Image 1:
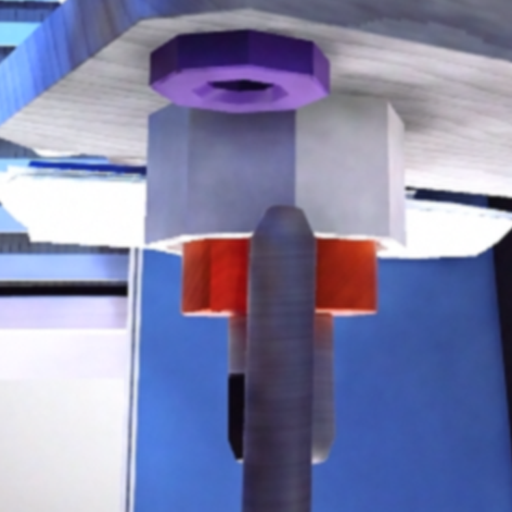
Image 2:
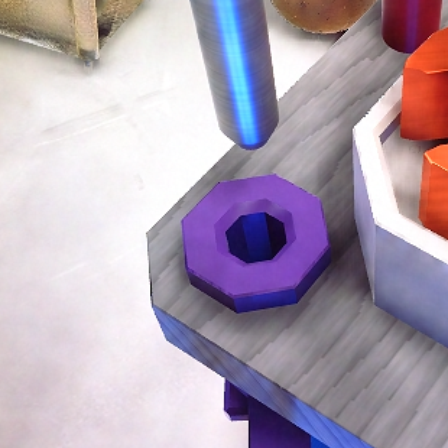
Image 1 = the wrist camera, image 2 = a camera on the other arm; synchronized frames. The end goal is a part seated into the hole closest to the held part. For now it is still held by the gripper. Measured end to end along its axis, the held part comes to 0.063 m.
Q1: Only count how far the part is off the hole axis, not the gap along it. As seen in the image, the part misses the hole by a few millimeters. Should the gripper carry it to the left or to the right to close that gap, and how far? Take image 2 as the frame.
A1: To the left, 2 mm
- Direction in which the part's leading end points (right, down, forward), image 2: [-0.02, 0.52, 0.85]
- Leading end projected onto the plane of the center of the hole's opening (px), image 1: [284, 93]
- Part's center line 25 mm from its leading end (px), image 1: [277, 450]
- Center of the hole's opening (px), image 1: [240, 92]
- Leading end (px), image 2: [251, 138]
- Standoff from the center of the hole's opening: 13 mm
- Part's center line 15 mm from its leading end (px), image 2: [234, 43]
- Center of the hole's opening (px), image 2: [254, 232]

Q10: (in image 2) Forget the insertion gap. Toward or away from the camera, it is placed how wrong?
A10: Too far away from the camera
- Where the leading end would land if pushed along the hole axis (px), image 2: [263, 201]
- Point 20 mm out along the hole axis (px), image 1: [238, 277]
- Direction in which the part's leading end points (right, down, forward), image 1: [0.01, -0.98, 0.19]
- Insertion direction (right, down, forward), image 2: [-0.02, 0.54, 0.84]
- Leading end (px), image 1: [284, 207]
